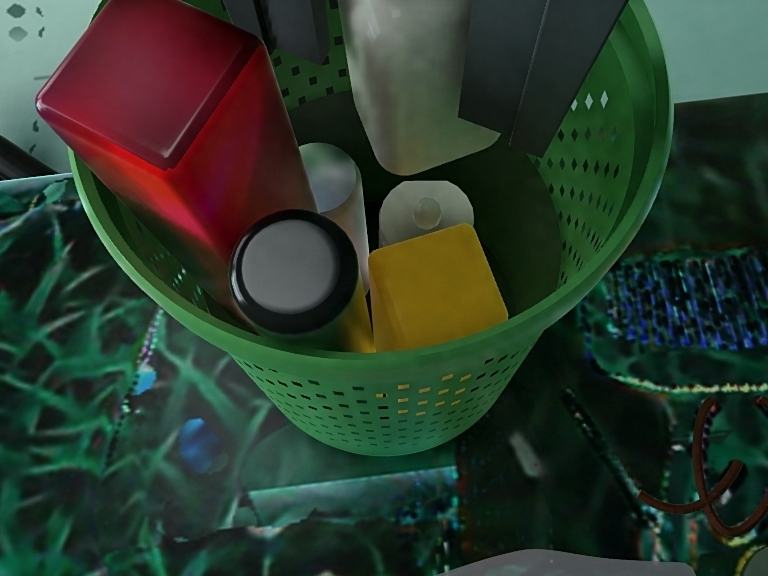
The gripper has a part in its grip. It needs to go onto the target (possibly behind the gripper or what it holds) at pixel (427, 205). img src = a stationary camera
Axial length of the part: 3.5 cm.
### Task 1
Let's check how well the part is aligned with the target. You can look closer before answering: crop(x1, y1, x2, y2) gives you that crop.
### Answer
crop(190, 0, 530, 340)
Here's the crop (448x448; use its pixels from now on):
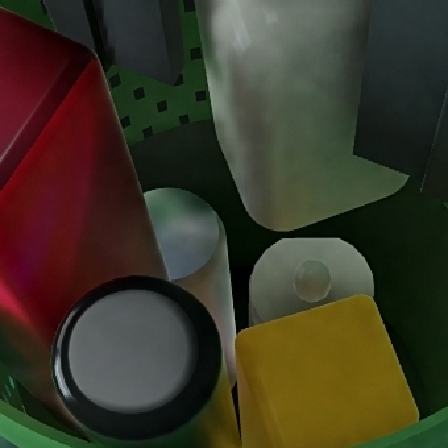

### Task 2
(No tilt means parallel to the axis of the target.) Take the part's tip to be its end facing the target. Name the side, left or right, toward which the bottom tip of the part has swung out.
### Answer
right

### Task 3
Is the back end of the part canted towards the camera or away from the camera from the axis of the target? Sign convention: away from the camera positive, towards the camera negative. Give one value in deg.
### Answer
-4

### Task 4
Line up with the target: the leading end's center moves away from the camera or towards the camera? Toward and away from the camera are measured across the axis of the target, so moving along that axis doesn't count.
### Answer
away

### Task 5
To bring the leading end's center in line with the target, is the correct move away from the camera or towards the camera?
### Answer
away
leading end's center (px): (312, 145)
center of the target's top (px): (313, 270)
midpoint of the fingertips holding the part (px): (303, 30)
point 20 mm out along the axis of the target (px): (318, 205)
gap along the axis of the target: 37 mm
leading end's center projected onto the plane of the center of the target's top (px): (305, 277)
